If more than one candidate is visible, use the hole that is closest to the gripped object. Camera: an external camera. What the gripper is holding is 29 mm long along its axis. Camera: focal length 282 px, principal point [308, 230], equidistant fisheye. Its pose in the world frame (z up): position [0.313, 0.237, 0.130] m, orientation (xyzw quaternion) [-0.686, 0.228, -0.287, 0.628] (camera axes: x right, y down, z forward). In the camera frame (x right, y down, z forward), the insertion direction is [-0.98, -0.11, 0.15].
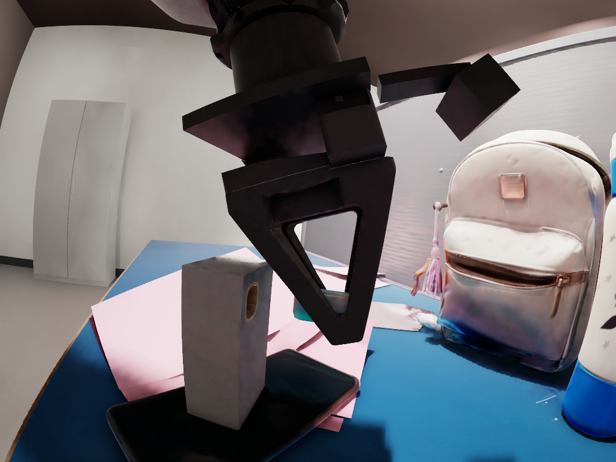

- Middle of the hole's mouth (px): [252, 301]
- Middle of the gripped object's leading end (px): [294, 302]
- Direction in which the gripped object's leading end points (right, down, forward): [-0.97, -0.10, 0.20]
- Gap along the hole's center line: 21.7 mm
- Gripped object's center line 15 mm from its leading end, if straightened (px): [325, 306]
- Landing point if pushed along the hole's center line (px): [252, 294]
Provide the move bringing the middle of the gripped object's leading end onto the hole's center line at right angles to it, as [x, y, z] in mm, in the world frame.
[0.3, 0.2, -3.7]
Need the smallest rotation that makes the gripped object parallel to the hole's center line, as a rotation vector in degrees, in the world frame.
[1, 1, 3]
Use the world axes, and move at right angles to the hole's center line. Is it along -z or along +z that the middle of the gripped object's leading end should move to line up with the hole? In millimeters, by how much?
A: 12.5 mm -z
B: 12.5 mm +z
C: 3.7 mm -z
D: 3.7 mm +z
C
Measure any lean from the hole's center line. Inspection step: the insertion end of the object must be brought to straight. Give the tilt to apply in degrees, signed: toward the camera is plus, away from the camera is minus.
3.2°
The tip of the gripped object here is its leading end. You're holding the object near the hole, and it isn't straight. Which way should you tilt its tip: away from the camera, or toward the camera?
toward
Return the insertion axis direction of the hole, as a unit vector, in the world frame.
[-0.62, 0.78, 0.00]
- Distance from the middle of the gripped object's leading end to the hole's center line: 3.7 mm
